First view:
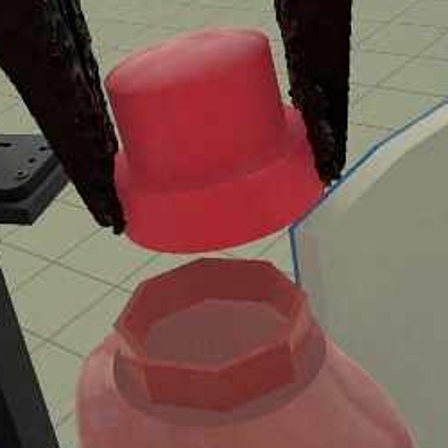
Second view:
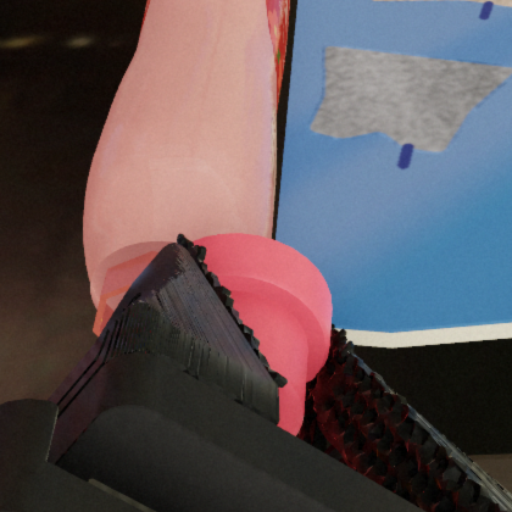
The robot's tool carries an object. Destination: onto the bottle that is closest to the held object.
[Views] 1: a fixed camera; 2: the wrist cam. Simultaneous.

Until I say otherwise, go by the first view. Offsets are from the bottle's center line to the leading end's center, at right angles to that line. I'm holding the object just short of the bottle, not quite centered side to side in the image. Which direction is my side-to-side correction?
Leftward.

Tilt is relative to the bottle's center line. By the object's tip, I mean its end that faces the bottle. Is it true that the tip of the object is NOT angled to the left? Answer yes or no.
yes

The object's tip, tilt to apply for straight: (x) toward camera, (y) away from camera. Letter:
y

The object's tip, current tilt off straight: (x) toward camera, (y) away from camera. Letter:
x

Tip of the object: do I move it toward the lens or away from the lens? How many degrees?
Away from the lens, 3.6°

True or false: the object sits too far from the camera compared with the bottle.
True

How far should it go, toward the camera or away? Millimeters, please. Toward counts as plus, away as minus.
+23 mm
